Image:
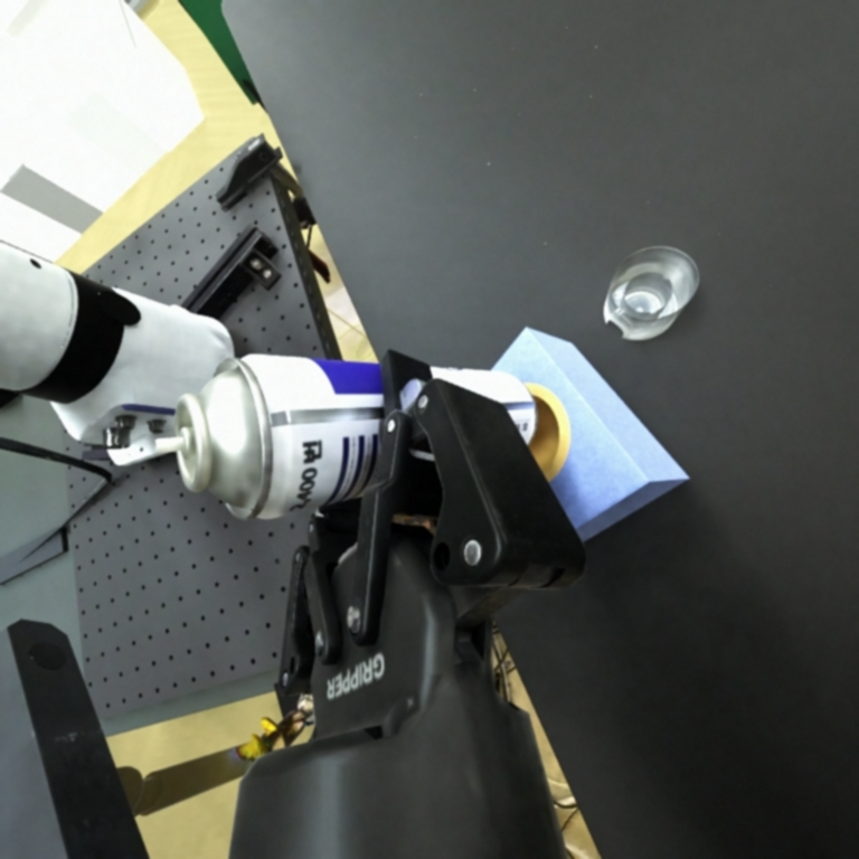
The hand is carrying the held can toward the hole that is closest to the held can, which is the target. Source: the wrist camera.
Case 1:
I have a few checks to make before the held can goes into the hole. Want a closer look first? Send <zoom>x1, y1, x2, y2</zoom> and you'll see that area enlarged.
<zoom>110, 130, 600, 620</zoom>
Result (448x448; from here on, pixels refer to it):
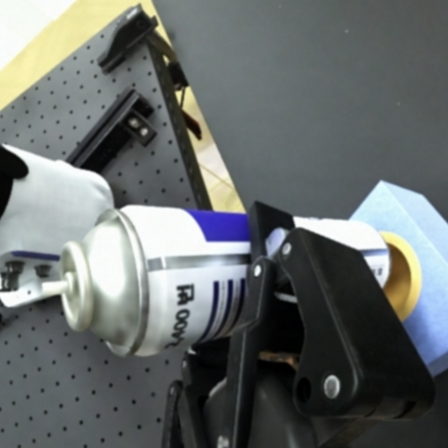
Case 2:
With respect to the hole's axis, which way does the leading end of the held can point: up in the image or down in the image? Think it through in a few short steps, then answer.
Leading end at (355, 262)
50 mm back along its center line: (311, 266)
If it were straight, that would be at (304, 256)
The difference has a component of 8.7 px down in the image
At about 1.55 px/mm, that's 8.7 / 1.55 = 5.6 mm
Its tail end leans asin(5.6 / 50) = 6° that way, so its leading end points up in the image
=> up
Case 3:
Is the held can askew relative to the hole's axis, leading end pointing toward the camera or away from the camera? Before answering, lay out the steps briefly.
If it were straight, the held can would be seen about 42° from end-on
It's seen about 34° from end-on
Its tail end leans 42 - 34 = 8° toward the camera, so its leading end points away from the camera
=> away
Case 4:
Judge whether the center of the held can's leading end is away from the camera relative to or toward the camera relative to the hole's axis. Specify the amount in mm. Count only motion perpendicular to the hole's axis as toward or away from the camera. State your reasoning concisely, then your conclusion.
Leading end at (355, 262), hole at (376, 280)
Gap along the axis ≈ 22.2 mm
Pushed straight in, it lands at (374, 264)
Its miss has a component of 3.1 px away from the camera
Scale that way ≈ 1.03 px/mm
Offset = 3.1 / 1.03 = 3.0 mm
=> away, 3.0 mm
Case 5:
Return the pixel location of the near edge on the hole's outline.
(411, 284)
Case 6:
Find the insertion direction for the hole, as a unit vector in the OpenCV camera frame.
[0.79, 0.05, 0.61]
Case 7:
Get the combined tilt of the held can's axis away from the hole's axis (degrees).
11°
